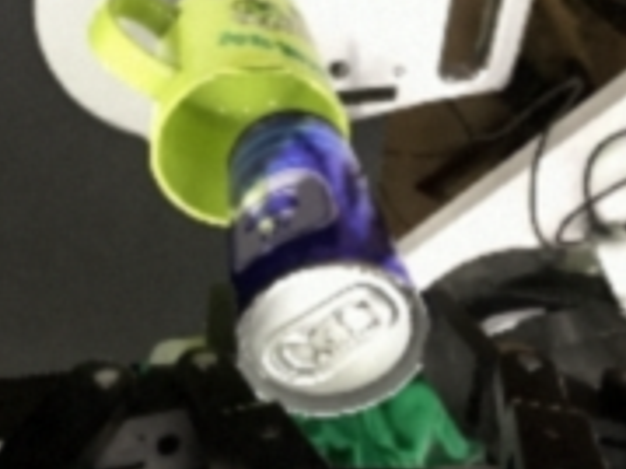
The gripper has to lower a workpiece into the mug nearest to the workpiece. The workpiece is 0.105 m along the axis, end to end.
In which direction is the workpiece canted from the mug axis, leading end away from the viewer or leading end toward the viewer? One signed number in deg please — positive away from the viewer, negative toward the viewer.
12.1
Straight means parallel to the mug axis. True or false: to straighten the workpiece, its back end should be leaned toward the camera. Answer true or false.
false
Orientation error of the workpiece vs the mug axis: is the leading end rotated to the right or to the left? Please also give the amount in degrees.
Right, 0.4 degrees
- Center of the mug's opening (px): (251, 155)
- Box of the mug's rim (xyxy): [157, 72, 342, 223]
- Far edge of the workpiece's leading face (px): (298, 220)
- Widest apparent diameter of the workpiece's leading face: 126 px
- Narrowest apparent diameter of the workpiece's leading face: 111 px
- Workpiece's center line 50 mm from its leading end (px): (305, 233)
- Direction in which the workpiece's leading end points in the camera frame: [-0.03, -0.47, 0.88]
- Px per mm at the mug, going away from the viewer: 1.9
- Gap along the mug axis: 11.7 mm
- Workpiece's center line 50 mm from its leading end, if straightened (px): (309, 256)
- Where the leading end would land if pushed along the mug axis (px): (285, 151)
